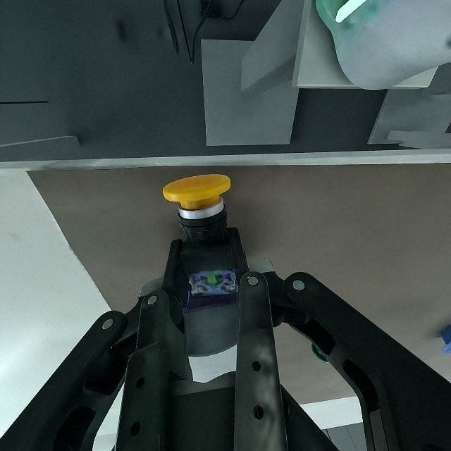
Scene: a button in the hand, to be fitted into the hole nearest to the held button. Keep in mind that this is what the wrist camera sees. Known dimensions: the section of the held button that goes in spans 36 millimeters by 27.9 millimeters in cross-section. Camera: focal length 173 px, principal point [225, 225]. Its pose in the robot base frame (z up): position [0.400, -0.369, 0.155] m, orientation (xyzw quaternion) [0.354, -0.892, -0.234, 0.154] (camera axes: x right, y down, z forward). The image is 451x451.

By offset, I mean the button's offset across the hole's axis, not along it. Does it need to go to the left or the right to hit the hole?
left
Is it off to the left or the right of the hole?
right
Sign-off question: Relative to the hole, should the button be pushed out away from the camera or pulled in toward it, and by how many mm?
Out away from the camera, 3.2 mm
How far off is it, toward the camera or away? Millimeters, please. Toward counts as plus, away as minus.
+3.2 mm
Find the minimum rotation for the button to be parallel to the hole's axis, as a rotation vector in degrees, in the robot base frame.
[-3, -4, -2]
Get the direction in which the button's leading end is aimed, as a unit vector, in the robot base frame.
[-0.78, 0.61, 0.09]
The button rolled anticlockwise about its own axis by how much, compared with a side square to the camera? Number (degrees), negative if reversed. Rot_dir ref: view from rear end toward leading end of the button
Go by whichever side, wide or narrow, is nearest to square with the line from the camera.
-12
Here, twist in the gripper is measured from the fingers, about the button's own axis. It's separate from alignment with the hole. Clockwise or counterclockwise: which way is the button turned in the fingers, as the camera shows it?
clockwise
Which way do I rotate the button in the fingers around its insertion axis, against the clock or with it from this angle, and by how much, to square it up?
Against the clock, 4°
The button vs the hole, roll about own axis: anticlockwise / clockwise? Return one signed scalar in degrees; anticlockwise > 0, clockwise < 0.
-10
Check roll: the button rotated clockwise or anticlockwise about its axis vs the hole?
clockwise
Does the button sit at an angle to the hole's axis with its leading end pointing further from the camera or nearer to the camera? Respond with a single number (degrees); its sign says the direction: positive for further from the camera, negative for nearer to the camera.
-5
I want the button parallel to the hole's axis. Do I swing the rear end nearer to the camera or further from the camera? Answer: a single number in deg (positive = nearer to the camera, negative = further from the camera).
5
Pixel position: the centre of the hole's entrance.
[206, 287]
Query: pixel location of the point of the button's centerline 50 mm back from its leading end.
[205, 224]
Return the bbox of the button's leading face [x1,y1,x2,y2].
[191, 267, 240, 299]
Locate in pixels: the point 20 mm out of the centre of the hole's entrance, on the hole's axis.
[201, 269]
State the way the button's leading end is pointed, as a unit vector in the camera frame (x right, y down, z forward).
[0.13, 0.88, 0.46]
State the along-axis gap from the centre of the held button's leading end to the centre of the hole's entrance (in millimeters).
6.9 mm
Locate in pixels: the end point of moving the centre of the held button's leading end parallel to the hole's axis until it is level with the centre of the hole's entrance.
[218, 288]
